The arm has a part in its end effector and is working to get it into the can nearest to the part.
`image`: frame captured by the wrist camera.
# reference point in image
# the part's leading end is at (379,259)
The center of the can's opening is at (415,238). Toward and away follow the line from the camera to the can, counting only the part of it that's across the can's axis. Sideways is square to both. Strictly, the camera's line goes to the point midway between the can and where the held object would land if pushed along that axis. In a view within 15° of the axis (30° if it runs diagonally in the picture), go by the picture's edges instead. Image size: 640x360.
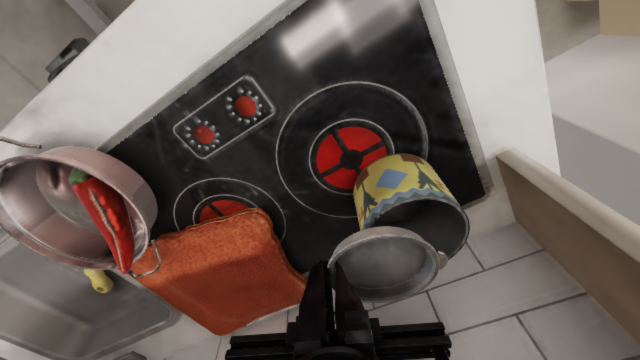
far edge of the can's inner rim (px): (423,268)
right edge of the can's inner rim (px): (466,224)
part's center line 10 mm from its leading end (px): (382,274)
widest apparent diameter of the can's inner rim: 101 px
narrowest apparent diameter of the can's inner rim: 68 px
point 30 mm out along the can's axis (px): (434,281)
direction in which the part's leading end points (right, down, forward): [-0.01, -0.59, 0.81]
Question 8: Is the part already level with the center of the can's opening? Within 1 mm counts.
no
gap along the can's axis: 6 mm
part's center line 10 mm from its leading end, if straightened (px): (382,273)
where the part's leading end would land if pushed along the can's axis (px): (377,252)
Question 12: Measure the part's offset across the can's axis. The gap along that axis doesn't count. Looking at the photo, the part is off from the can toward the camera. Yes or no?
No
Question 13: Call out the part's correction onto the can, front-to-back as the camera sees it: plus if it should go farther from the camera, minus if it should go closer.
-2 mm
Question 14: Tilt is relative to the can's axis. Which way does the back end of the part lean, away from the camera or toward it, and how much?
Away from the camera, 3.3 degrees.
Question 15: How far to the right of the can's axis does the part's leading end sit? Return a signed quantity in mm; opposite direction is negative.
-24
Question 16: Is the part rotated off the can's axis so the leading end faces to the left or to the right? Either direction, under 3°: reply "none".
none
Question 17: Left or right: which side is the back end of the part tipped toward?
Left
